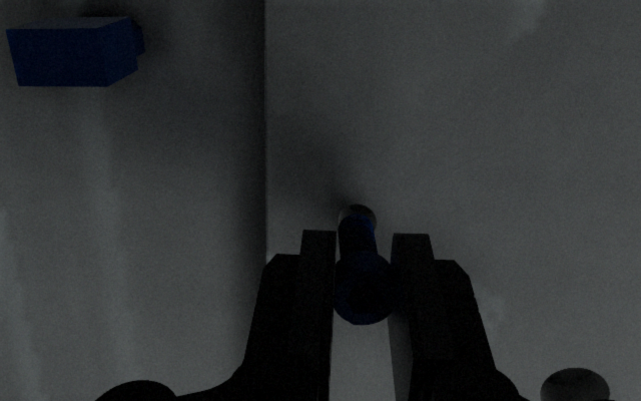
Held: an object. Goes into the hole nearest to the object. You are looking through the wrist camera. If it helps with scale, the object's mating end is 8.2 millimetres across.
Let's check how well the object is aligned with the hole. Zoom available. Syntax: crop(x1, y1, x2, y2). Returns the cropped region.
crop(300, 190, 430, 320)
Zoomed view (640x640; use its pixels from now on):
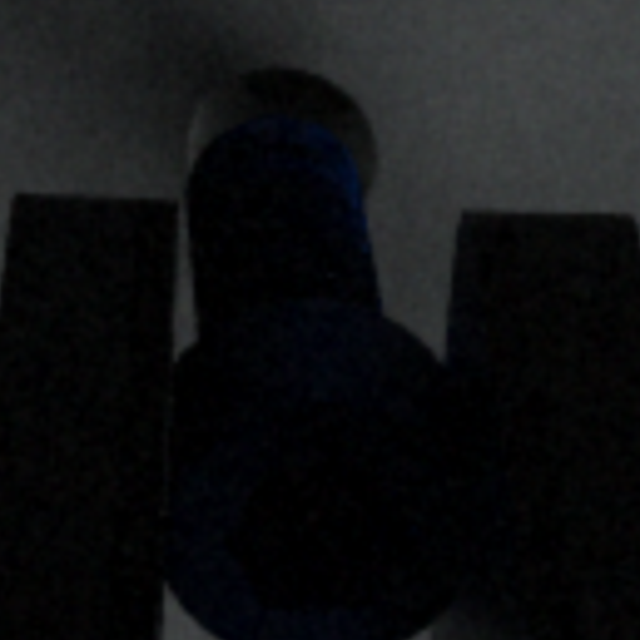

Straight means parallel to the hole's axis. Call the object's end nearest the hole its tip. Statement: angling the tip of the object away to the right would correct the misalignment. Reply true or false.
true

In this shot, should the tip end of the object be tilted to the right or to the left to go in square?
It should be tilted to the right.

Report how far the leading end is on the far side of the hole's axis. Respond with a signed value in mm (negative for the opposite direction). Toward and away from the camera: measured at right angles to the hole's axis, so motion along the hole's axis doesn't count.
-0.4

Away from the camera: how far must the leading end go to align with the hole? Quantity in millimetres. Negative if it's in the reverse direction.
0.4

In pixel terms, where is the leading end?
[272, 190]

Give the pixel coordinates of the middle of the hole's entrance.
[281, 154]

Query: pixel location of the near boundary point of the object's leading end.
[290, 113]

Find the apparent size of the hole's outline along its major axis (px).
185 px

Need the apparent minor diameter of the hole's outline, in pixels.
162 px

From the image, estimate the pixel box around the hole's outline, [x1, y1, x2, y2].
[189, 70, 374, 237]

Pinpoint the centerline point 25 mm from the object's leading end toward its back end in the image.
[313, 492]

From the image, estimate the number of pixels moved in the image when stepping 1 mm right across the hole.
20.6

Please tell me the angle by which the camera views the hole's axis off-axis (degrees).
27°

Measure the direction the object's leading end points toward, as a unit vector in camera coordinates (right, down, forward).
[-0.02, -0.45, 0.89]

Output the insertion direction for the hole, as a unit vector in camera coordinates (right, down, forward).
[0.16, -0.41, 0.90]

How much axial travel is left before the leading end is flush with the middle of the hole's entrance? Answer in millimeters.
4.7 mm

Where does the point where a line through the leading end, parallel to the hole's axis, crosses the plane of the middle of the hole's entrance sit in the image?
[282, 147]
